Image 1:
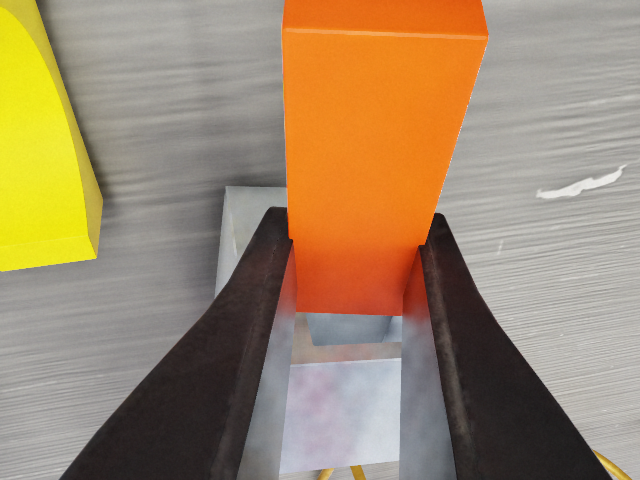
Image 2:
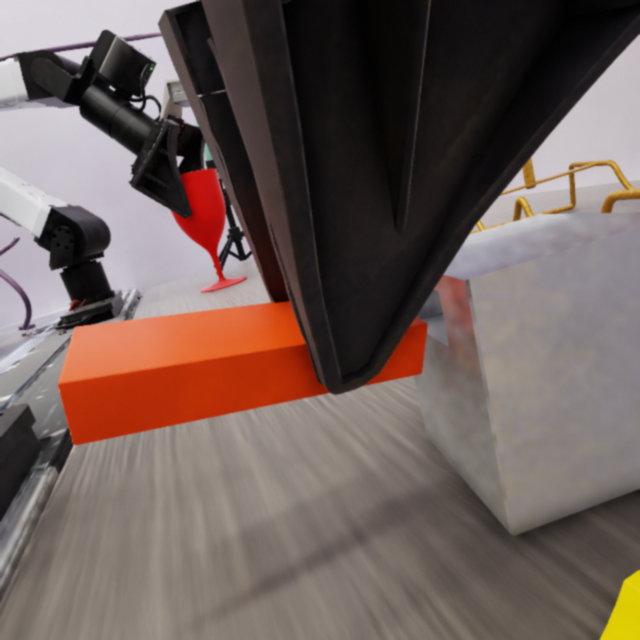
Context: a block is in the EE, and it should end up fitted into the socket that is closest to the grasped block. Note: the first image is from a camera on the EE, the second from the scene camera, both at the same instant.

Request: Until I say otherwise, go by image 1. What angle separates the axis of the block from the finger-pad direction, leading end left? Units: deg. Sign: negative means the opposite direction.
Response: 1
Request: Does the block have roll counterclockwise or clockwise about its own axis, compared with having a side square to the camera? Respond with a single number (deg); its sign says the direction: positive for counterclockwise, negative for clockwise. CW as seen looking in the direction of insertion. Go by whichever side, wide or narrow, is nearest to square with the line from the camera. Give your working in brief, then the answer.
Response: Across its leading end, its midline runs from (292, 287) to (401, 291)
Square to the camera, that would run from (293, 282) to (401, 296)
So it's rolled about 6° counterclockwise
Answer: 6
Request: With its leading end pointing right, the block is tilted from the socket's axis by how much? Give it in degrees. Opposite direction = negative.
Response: 5
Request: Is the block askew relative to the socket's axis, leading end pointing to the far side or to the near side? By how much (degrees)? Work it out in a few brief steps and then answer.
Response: If it were straight, the block would be seen about 45° from end-on
It's seen about 30° from end-on
Its rear end leans 45 - 30 = 15° to the near side, so its leading end points to the far side
Answer: 15° to the far side
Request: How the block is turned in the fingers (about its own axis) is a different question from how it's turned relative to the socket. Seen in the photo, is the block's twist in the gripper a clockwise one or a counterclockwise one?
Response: It's a counterclockwise twist.
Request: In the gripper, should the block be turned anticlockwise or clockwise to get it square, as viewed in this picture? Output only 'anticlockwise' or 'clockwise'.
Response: clockwise
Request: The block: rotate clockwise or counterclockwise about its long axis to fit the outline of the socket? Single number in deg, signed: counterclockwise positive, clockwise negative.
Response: 12
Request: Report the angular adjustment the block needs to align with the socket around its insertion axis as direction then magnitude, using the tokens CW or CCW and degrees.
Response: CCW 12
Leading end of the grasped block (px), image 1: (346, 289)
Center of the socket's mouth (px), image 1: (360, 319)
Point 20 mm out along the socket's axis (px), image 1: (380, 262)
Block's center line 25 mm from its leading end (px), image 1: (354, 228)
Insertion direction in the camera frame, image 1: [-0.18, 0.73, 0.66]
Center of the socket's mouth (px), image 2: (422, 309)
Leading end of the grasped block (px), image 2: (397, 328)
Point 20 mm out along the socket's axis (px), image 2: (354, 330)
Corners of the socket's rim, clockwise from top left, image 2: (399, 277), (438, 291), (449, 347), (409, 322)
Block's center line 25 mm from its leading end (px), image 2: (308, 343)
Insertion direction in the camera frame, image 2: [0.95, -0.29, 0.10]
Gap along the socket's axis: 9.6 mm
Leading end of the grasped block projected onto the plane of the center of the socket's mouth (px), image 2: (431, 318)
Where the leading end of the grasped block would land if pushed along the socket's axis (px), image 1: (338, 315)
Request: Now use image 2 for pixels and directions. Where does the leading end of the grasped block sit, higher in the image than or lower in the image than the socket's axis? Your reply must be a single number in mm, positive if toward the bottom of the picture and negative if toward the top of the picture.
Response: 3.1
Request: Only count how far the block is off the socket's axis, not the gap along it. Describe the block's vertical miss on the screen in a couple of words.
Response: Too far down
